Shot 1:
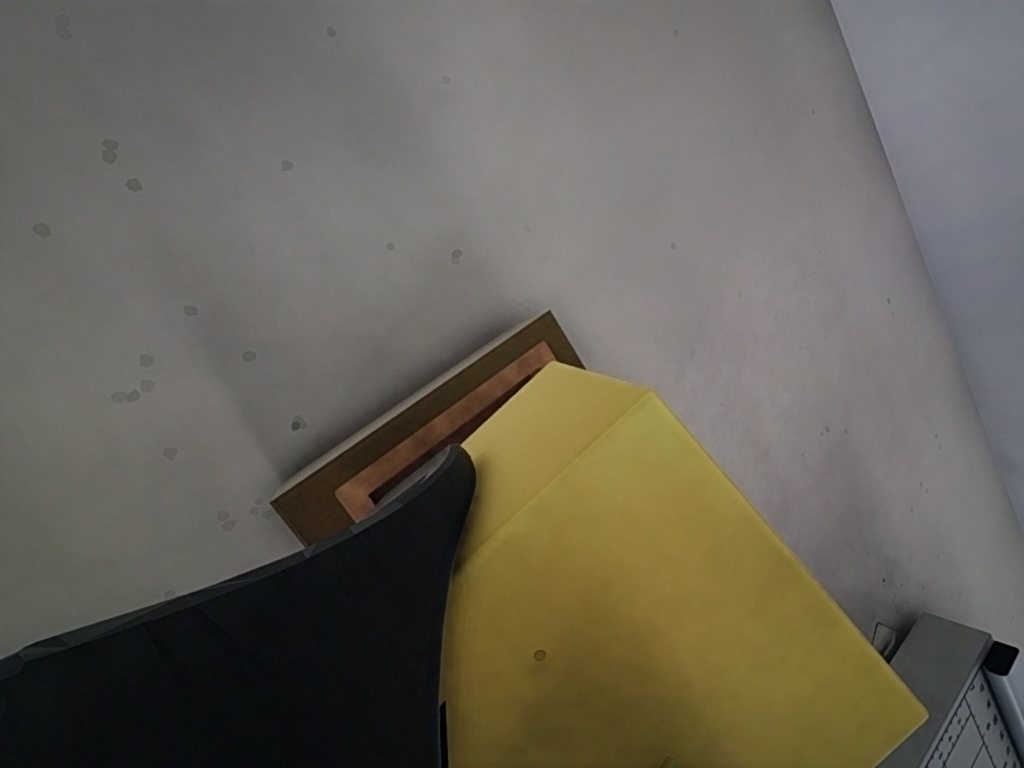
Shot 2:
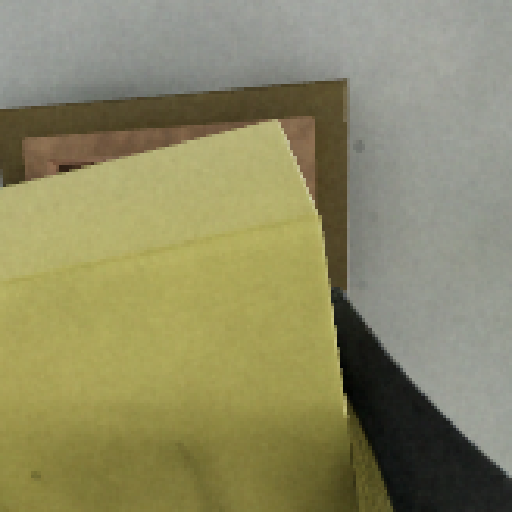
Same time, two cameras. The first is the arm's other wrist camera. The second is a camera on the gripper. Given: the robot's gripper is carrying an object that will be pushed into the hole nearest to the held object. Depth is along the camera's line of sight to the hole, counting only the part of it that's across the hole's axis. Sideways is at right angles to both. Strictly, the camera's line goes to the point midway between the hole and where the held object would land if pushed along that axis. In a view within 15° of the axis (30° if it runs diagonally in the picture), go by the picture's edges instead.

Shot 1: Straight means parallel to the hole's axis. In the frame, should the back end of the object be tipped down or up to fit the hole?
up

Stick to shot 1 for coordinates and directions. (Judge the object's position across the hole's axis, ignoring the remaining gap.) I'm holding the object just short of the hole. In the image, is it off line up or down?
down

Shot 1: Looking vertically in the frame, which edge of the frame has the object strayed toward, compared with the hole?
The bottom edge

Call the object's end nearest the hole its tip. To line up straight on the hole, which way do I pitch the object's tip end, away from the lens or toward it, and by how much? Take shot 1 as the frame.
Toward the lens, 10°

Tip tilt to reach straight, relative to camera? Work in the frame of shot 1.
10° toward the camera.

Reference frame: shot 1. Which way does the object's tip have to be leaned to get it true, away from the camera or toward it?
Toward

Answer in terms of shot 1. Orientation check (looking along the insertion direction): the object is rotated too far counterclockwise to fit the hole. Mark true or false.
True

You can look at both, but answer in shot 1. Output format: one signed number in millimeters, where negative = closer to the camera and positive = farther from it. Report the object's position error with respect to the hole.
-1

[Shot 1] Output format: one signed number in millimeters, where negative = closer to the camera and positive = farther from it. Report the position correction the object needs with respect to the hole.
1
